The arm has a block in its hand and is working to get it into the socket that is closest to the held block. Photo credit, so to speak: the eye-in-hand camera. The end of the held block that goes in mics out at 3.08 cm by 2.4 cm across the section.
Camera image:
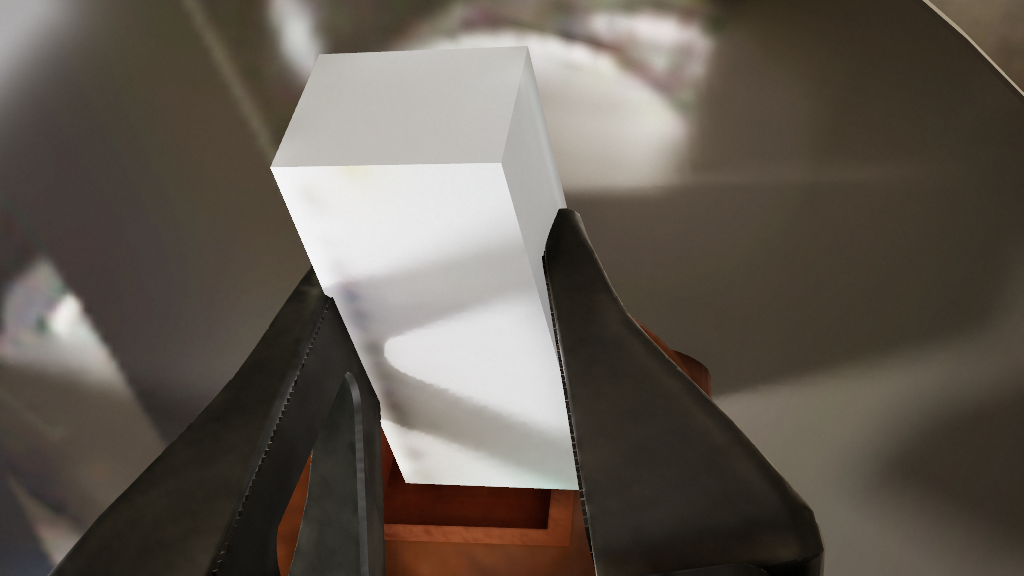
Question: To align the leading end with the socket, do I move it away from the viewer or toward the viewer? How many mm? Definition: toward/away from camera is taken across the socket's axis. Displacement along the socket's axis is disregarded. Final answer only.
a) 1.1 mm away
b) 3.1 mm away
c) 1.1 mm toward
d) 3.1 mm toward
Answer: d
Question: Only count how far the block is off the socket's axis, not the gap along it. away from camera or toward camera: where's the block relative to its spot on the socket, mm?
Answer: away from camera, 3.1 mm
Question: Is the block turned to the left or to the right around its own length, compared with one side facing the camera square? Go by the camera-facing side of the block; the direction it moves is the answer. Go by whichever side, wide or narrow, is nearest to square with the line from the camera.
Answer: Left
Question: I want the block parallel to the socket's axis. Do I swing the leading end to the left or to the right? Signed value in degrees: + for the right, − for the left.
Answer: -1
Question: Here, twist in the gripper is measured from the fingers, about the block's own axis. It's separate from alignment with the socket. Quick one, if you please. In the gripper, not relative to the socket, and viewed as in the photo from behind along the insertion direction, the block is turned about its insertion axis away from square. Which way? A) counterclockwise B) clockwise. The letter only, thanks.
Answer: B
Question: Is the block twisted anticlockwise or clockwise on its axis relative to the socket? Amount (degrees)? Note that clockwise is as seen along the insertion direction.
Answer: 2 degrees clockwise
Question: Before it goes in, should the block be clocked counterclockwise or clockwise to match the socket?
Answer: counterclockwise
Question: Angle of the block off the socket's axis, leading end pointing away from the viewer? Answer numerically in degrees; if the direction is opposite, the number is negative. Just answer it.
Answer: -1
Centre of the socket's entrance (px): (458, 460)
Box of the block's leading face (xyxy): [405, 366, 608, 490]
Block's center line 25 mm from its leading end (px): (484, 323)
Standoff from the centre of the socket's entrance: 1.9 mm
